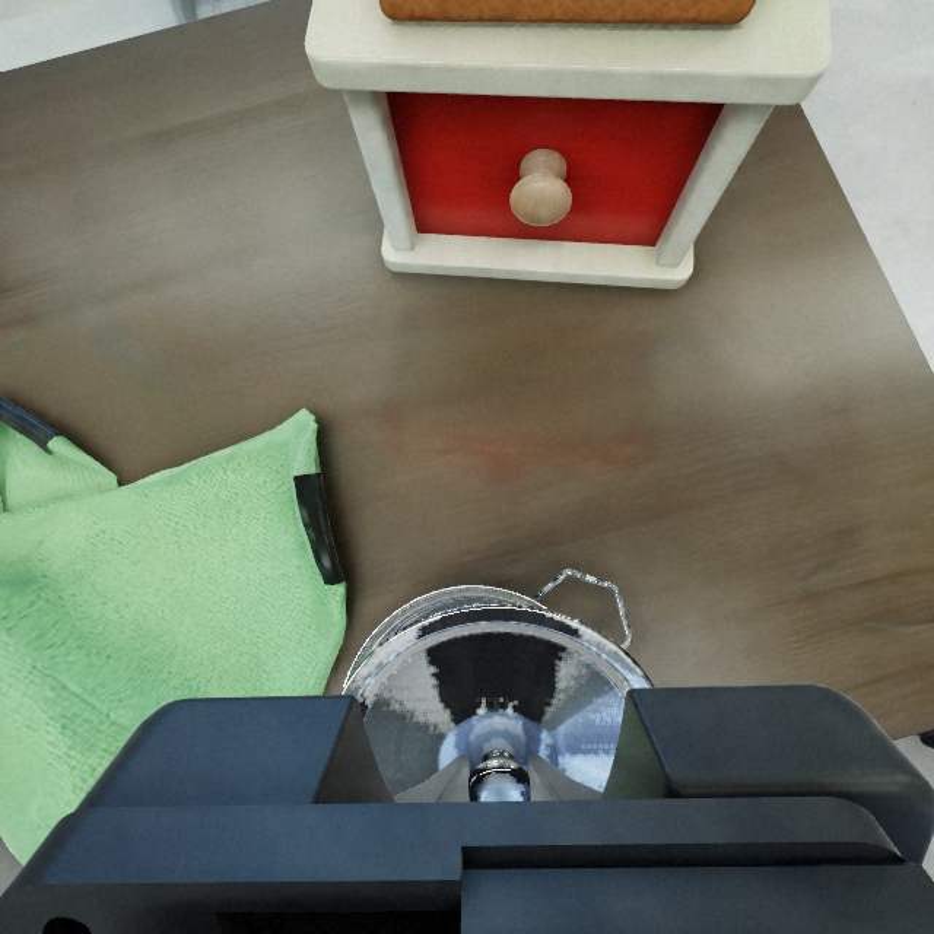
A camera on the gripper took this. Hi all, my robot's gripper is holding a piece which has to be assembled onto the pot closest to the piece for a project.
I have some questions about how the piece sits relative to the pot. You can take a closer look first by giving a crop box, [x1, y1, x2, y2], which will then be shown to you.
[230, 354, 810, 934]
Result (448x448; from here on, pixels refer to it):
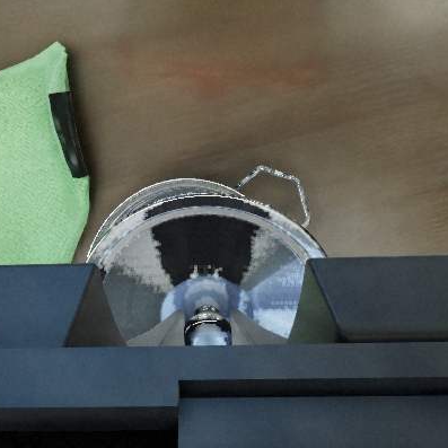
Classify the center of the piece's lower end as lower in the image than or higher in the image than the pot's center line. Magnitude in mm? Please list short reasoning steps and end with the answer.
Leading end at (207, 311), pot at (188, 289)
Gap along the axis ≈ 34.4 mm
Pushed straight on, it lands at (206, 285)
Its miss has a component of 3.6 px toward the top of the picture
Scale that way ≈ 2.36 px/mm
Offset = 3.6 / 2.36 = 1.5 mm
Final answer: higher, 1.5 mm
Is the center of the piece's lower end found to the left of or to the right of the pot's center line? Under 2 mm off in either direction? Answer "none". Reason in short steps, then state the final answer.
Leading end at (207, 311), pot at (188, 289)
Gap along the axis ≈ 34.4 mm
Pushed straight on, it lands at (206, 285)
Its miss has a component of 18.3 px right
Scale that way ≈ 2.18 px/mm
Offset = 18.3 / 2.18 = 8.4 mm
Final answer: right
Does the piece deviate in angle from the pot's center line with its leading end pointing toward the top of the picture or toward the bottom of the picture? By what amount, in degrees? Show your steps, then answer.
Leading end at (207, 311)
10 mm back along its center line: (207, 333)
If it were straight, that would be at (207, 321)
The difference has a component of 13.0 px toward the bottom of the picture
At about 3.16 px/mm, that's 13.0 / 3.16 = 4.1 mm
Its tail end leans asin(4.1 / 10) = 24° that way, so its leading end points toward the top of the picture
Final answer: up, 24°
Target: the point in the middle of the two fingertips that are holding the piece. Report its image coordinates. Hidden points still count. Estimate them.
(204, 319)
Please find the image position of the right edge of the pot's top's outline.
(298, 290)
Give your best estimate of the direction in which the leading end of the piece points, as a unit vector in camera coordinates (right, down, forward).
[0.03, -0.21, 0.98]
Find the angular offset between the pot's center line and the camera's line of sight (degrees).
15°
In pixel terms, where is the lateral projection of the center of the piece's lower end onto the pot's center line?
(184, 315)
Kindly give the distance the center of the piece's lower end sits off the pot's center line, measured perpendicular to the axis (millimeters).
8.5 mm
